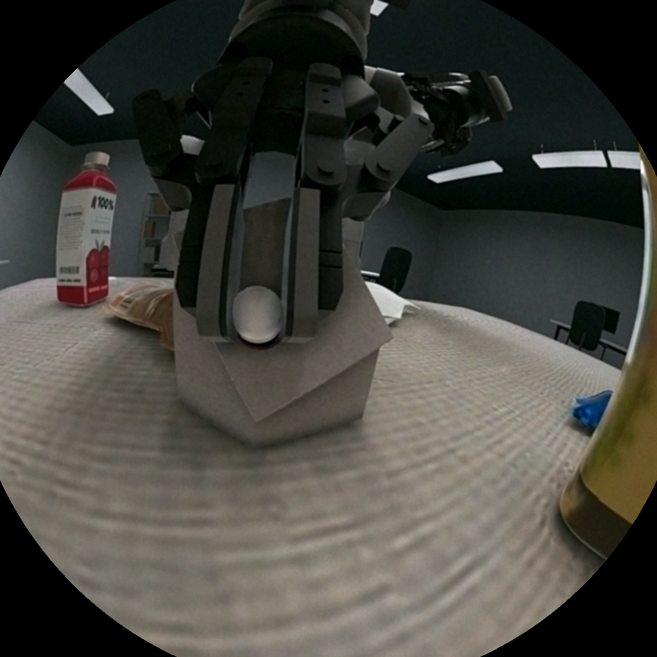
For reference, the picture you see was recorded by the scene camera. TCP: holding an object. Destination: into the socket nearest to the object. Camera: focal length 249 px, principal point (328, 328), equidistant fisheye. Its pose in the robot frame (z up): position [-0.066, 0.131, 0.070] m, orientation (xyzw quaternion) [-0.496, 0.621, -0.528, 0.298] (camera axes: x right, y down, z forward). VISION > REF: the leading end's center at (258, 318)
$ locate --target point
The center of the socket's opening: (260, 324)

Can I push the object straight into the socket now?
No. Tilt the object's back end 7° right, pivoting on its leading end. Shift the object 1.6 mm right and 0.6 mm toward the top of the picture. Then push it straight in.
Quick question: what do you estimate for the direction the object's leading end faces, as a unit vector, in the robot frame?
[0.88, -0.12, -0.47]
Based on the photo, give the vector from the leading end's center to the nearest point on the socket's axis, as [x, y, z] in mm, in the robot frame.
[0.3, -1.6, 0.5]
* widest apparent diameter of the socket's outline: 47 px
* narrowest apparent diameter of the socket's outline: 44 px
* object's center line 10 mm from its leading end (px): (257, 309)
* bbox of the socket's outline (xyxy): [237, 302, 283, 347]
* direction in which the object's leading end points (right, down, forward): [-0.24, 0.19, 0.95]
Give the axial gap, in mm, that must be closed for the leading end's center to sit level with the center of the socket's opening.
Can't tell exactly when looking along the axis: roughly 2 to 13 mm. A look from the side would settle it.
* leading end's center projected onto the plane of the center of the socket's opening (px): (255, 325)
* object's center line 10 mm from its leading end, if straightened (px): (262, 308)
